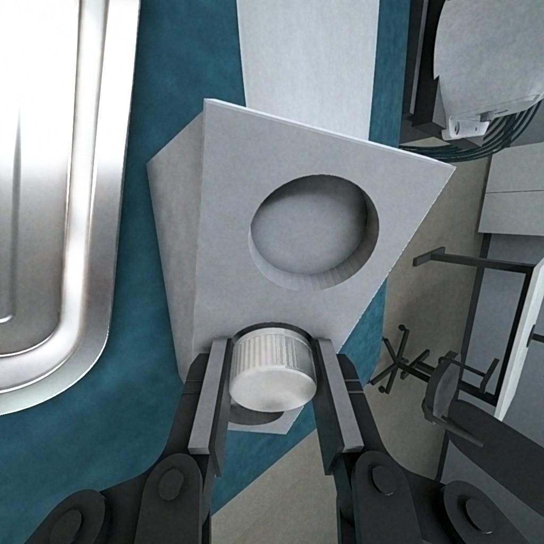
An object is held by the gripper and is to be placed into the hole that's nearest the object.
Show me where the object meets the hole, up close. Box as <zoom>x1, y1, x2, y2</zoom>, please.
<zoom>180, 270, 360, 450</zoom>
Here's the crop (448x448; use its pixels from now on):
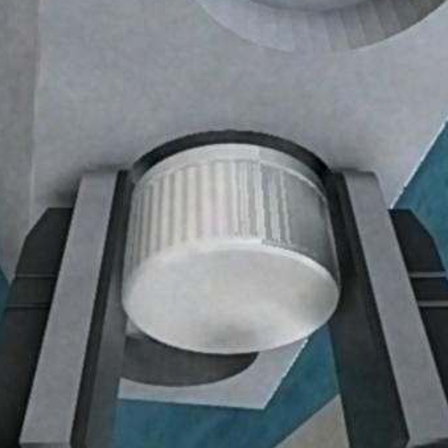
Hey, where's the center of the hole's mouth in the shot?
[228, 205]
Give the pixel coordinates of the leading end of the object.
[228, 208]
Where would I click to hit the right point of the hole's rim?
[339, 203]
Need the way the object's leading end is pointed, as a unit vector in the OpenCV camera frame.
[-0.02, -0.59, 0.81]
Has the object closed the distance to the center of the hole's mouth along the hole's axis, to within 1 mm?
no
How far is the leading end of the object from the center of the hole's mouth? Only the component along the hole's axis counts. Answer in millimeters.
3 mm
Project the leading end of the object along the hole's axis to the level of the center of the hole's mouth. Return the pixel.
[228, 193]
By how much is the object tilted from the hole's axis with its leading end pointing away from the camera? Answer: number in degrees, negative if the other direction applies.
0
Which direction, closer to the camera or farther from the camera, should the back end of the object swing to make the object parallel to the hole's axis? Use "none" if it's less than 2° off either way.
none
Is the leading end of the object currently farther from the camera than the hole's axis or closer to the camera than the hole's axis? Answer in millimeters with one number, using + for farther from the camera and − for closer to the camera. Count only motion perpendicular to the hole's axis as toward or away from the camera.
-3
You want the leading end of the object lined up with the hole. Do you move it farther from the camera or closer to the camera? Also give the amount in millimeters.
farther, 3 mm
